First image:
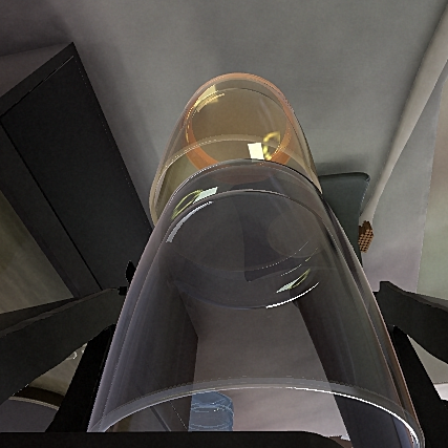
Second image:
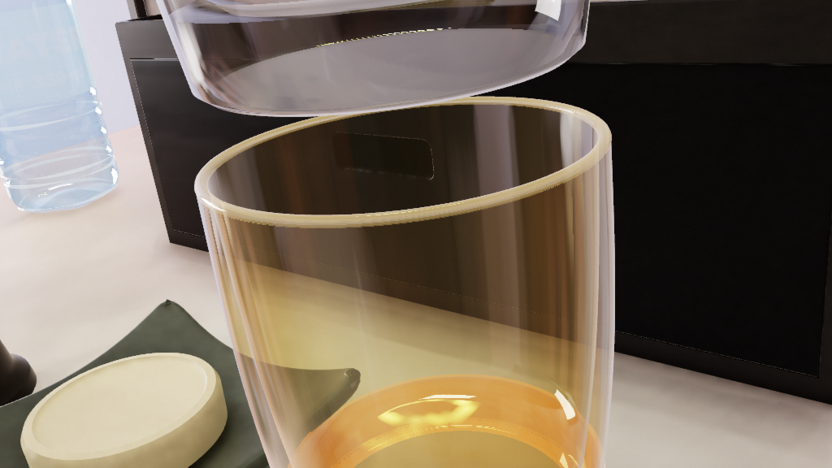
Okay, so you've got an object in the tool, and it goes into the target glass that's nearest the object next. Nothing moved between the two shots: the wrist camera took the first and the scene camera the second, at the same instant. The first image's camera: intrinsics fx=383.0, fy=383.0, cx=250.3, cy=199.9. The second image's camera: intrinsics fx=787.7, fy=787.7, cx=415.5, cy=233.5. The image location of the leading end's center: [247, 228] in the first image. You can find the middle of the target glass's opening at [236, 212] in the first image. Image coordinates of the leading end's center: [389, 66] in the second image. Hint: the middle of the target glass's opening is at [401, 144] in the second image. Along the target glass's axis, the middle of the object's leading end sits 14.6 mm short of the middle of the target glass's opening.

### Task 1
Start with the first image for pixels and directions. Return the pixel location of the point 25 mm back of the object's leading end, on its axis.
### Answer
[248, 278]
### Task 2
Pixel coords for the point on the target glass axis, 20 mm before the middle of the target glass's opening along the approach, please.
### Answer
[235, 246]
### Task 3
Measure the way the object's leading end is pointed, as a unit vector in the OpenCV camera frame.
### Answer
[-0.03, -0.59, 0.81]
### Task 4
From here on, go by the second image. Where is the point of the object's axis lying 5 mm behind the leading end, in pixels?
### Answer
[384, 35]
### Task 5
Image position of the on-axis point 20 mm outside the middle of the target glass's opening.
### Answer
[386, 27]
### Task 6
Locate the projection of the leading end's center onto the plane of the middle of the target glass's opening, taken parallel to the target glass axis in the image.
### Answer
[400, 154]
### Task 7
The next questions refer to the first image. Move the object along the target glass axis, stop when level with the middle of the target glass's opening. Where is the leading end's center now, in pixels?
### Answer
[246, 204]
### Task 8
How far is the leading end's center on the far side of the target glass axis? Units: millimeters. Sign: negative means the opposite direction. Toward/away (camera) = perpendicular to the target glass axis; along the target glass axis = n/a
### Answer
-4.6
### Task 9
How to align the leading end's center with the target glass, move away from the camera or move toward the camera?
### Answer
Away
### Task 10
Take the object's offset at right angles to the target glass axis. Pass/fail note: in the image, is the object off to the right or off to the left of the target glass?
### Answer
Off to the right
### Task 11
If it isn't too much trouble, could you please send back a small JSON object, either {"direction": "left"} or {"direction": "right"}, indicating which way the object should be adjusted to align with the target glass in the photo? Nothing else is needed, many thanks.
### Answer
{"direction": "left"}
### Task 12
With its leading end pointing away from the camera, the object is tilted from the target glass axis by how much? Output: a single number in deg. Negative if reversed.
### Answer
1
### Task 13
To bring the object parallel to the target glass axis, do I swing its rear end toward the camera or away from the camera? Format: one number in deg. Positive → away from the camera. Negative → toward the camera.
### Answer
1
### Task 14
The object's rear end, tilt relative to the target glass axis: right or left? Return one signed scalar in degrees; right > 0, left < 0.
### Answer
1
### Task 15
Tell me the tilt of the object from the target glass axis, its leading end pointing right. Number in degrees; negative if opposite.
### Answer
-1
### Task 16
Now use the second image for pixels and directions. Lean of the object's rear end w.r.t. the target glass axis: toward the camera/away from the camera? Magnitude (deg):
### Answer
1 degree toward
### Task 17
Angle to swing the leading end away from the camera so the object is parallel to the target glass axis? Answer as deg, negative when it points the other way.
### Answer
-1
